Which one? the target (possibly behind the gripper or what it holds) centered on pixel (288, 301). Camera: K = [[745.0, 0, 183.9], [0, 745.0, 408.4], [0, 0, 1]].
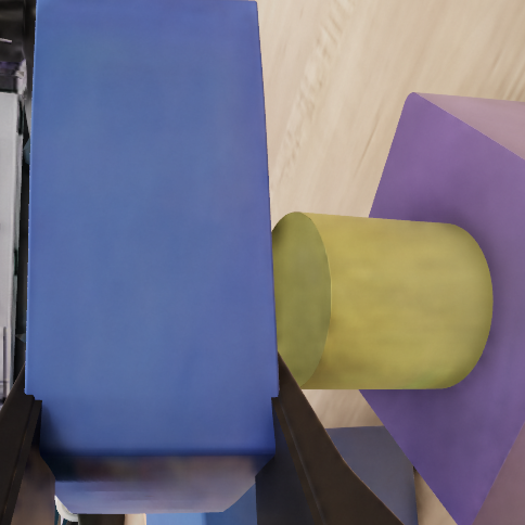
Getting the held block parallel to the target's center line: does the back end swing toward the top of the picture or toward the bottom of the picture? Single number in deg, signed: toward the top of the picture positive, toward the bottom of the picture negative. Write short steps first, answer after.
Leading end at (238, 301)
30 mm back along its center line: (88, 301)
If it were straight, that would be at (90, 302)
The difference has a component of 1.1 px toward the top of the picture
At about 5.2 px/mm, that's 1.1 / 5.2 = 0.2 mm
Its back end leans asin(0.2 / 30) = 0° that way
Answer: 0
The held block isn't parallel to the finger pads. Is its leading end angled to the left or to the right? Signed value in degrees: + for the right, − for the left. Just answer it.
90
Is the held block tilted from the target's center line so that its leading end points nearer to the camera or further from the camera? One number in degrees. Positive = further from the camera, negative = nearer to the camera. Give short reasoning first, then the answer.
If it were straight, the held block would be seen about 69° from end-on
It's seen about 82° from end-on
Its back end leans 82 - 69 = 13° further from the camera, so its leading end points nearer to the camera
Answer: -13
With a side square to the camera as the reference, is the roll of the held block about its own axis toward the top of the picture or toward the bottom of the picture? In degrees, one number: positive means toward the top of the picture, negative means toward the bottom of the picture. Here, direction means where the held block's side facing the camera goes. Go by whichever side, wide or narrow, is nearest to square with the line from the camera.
22
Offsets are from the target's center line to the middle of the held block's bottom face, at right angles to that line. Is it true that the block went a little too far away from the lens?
No
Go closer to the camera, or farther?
Farther.
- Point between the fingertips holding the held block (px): (160, 379)
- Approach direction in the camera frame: [0.96, -0.05, 0.28]
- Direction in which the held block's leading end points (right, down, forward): [1.00, -0.01, 0.07]
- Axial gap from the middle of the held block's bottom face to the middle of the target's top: 15.1 mm
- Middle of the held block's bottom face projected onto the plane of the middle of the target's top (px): (307, 301)
